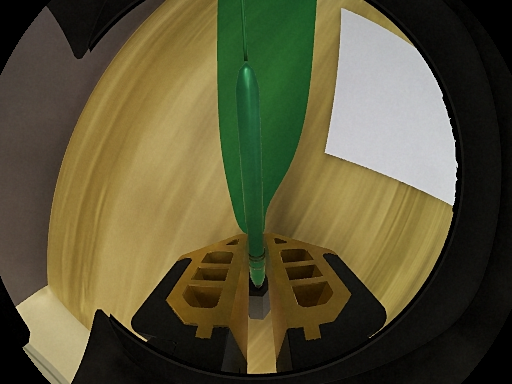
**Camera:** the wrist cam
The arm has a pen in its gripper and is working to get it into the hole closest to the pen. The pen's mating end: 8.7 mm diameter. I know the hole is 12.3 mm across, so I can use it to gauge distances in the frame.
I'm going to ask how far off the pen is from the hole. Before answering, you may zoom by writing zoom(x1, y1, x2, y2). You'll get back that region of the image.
zoom(210, 240, 310, 340)
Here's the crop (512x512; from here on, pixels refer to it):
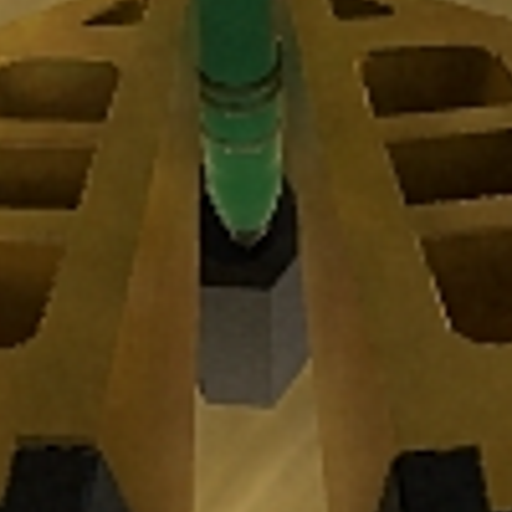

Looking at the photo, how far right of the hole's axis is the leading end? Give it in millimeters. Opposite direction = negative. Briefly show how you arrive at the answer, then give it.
Leading end at [248, 241], hole at [233, 225]
Gap along the axis ≈ 1.3 mm
Pushed straight in, it lands at [248, 245]
Its miss has a component of 13.3 px right
Scale that way ≈ 7.51 px/mm
Offset = 13.3 / 7.51 = 1.8 mm
=> 1.8

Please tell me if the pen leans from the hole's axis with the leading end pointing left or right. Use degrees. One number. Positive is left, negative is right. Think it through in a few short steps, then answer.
Leading end at [248, 241]
30 mm back along its center line: [240, 115]
If it were straight, that would be at [240, 113]
The difference has a component of 0.6 px left
At about 9.24 px/mm, that's 0.6 / 9.24 = 0.1 mm
Its back end leans asin(0.1 / 30) = 0° that way
=> 0

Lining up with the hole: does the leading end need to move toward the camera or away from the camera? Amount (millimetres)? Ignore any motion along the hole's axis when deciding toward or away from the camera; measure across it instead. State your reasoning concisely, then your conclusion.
Leading end at [248, 241], hole at [233, 225]
Gap along the axis ≈ 1.3 mm
Pushed straight in, it lands at [248, 245]
Its miss has a component of 21.6 px toward the camera
Scale that way ≈ 6.35 px/mm
Offset = 21.6 / 6.35 = 3.4 mm
=> 3.4 mm away

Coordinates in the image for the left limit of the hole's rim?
[187, 227]

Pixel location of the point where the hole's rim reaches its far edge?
[231, 187]

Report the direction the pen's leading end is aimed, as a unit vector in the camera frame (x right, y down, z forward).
[0.04, 0.83, 0.56]

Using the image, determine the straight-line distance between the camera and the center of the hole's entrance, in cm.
13.8 cm

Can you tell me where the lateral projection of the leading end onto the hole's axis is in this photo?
[233, 220]
